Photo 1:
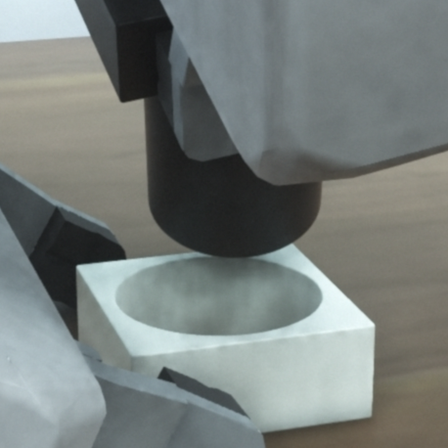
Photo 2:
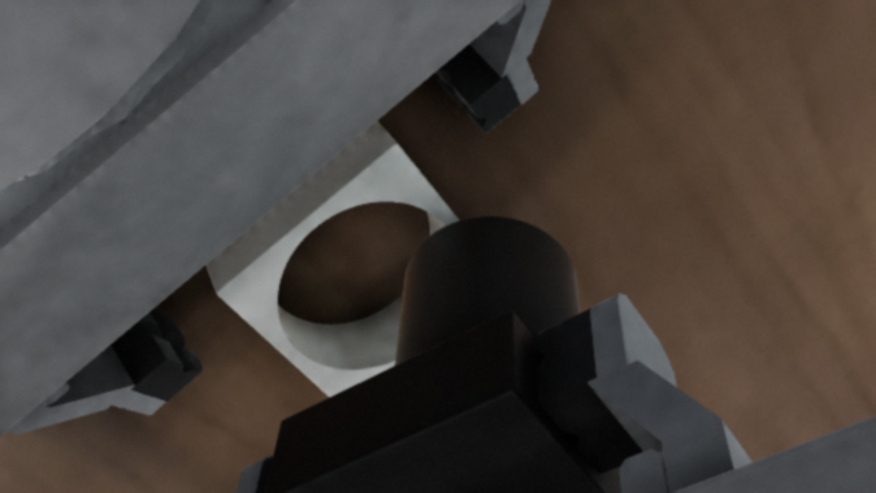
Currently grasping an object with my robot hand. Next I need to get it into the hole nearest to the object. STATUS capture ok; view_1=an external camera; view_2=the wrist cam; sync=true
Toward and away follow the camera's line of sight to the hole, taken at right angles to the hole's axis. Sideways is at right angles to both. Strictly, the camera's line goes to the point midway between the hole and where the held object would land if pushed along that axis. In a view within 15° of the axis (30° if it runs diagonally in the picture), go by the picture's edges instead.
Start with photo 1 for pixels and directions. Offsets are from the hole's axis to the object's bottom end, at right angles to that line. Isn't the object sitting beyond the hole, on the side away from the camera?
Yes

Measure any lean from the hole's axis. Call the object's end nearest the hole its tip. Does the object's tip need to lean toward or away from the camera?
It needs to lean toward the camera.

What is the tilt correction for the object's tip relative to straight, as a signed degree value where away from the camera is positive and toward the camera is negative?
-25°

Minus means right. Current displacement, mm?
-3.2 mm

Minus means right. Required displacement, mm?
3.2 mm
